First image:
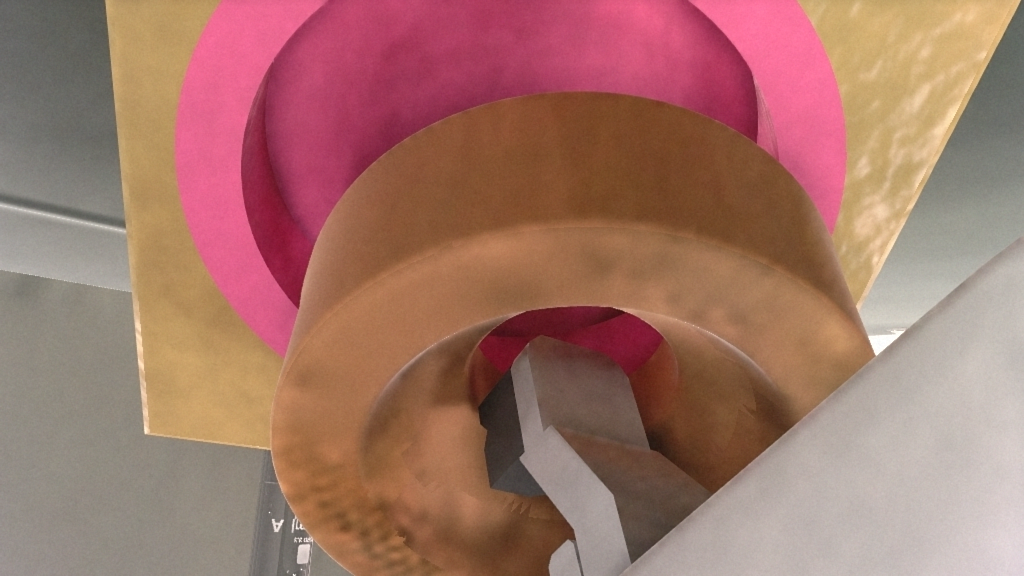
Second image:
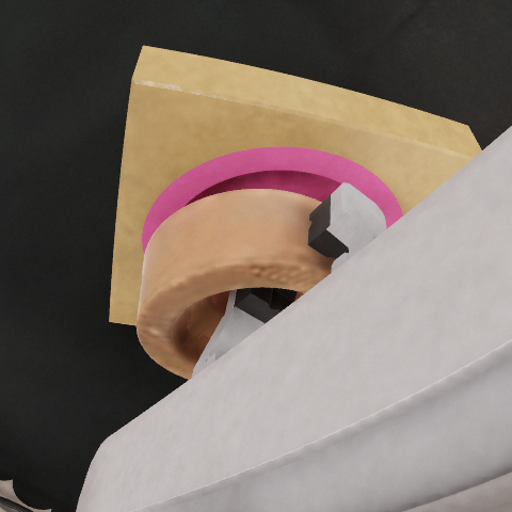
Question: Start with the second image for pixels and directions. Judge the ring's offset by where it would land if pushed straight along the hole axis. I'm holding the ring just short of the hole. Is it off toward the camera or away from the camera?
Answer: It's off toward the camera.
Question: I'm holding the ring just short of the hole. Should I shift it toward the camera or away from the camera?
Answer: I should shift it away from the camera.
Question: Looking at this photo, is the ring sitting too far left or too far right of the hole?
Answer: It's sitting too far left.
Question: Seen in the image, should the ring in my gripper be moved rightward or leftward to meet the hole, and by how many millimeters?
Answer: Rightward, 7.9 mm
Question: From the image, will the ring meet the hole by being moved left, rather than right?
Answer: No
